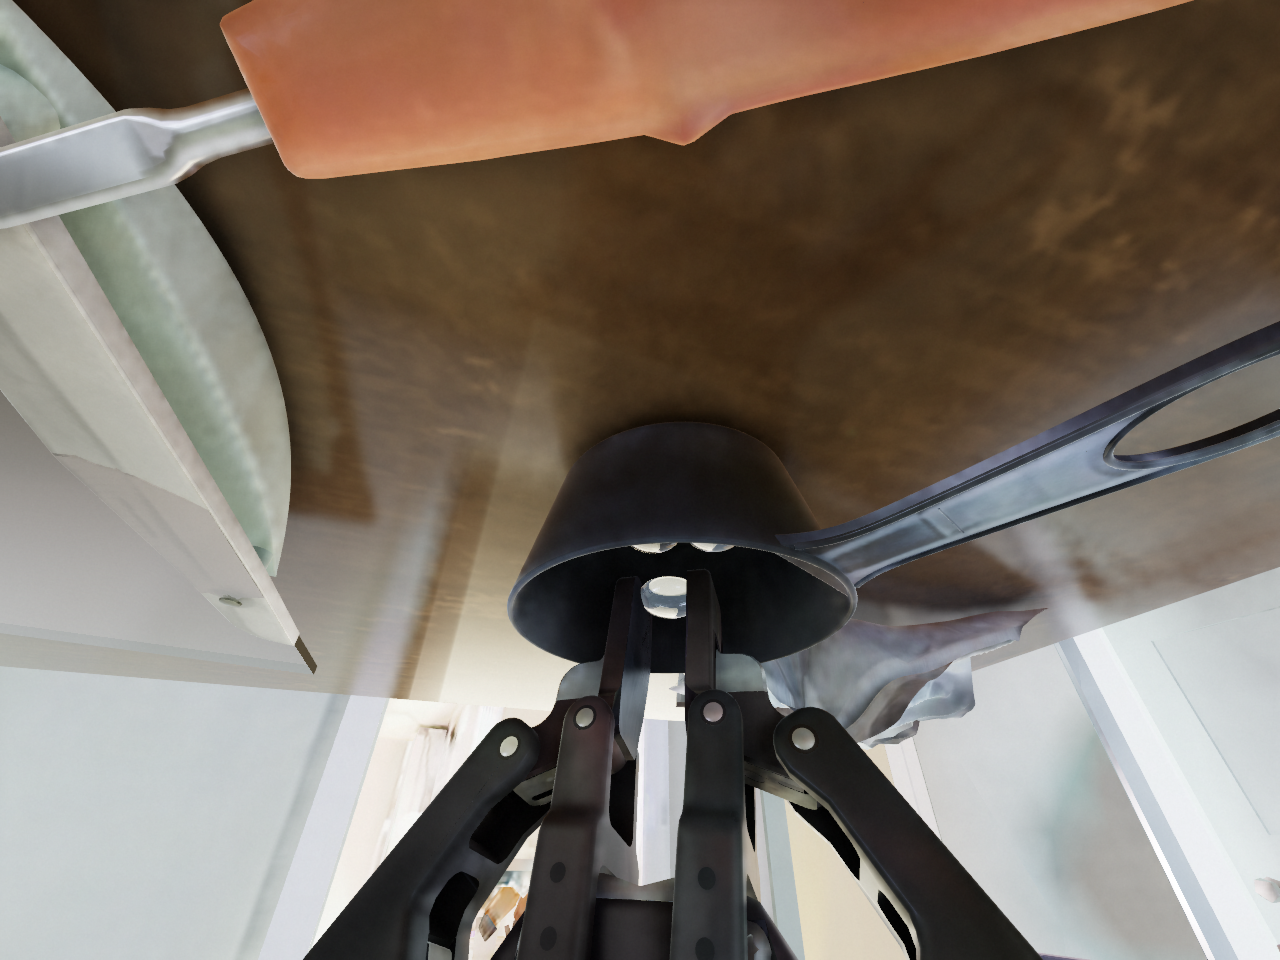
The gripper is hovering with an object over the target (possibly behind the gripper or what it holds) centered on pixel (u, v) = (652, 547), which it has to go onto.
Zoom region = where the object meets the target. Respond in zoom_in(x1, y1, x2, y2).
zoom_in(580, 530, 720, 670)
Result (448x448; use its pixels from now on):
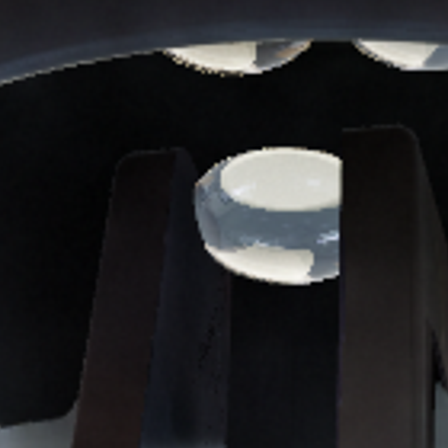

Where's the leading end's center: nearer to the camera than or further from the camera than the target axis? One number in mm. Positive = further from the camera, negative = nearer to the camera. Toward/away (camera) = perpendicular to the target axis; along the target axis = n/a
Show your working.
Leading end at (286, 181), target at (232, 55)
Gap along the axis ≈ 12.8 mm
Pushed straight on, it lands at (284, 65)
Its miss has a component of 10.2 px further from the camera
Scale that way ≈ 4.76 px/mm
Offset = 10.2 / 4.76 = 2.1 mm
Answer: 2.1

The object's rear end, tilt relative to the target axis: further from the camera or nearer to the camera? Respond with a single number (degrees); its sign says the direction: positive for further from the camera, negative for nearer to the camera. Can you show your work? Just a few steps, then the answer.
Leading end at (286, 181)
10 mm back along its center line: (287, 278)
If it were straight, that would be at (288, 279)
The difference has a component of 0.9 px nearer to the camera
At about 4.01 px/mm, that's 0.9 / 4.01 = 0.2 mm
Its rear end leans asin(0.2 / 10) = 1° that way, so its leading end points further from the camera
Answer: -1

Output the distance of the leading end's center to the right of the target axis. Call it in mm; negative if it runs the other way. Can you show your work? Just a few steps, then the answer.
Leading end at (286, 181), target at (232, 55)
Gap along the axis ≈ 12.8 mm
Pushed straight on, it lands at (284, 65)
Its miss has a component of 52.2 px to the right
Scale that way ≈ 9.76 px/mm
Offset = 52.2 / 9.76 = 5.3 mm
Answer: 5.3
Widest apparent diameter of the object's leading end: 183 px
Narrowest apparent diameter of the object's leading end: 81 px
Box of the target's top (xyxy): [176, 28, 288, 82]
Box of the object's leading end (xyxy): [196, 138, 378, 220]
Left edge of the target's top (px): (175, 56)
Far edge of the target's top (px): (233, 82)
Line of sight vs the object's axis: 64°
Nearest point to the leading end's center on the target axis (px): (232, 171)
